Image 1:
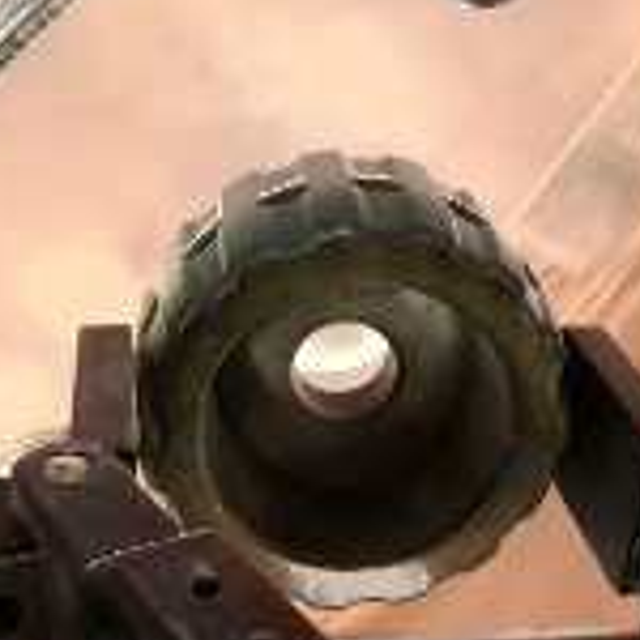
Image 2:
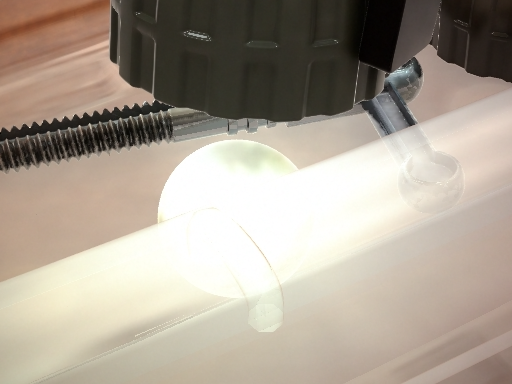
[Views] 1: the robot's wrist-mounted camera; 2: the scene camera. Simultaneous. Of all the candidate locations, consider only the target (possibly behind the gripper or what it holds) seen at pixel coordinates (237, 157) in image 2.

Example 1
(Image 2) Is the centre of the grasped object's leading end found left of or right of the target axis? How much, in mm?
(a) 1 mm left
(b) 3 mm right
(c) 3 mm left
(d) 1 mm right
b
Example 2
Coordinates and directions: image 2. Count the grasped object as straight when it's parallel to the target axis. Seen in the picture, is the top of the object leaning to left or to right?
right
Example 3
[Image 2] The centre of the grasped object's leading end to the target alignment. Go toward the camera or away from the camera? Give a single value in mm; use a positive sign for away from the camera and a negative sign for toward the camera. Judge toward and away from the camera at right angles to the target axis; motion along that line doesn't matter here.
-9
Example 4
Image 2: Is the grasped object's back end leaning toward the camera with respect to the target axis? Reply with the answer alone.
No
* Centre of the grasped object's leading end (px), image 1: (338, 344)
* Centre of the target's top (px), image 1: (335, 325)
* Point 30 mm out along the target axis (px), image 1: (356, 436)
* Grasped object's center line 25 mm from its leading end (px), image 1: (354, 419)
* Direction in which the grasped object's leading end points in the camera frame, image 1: [0.10, -0.37, 0.93]
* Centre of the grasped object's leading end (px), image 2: (249, 61)
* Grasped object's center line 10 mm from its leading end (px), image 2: (253, 18)
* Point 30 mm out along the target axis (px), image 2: (236, 43)
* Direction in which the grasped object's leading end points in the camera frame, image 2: [-0.08, 0.86, 0.50]
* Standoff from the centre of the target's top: 19 mm
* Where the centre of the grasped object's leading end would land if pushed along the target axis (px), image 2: (249, 132)
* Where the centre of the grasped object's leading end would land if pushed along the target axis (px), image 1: (325, 277)
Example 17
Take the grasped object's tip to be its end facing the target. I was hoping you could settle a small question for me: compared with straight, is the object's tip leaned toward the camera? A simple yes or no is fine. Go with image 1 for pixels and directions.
No
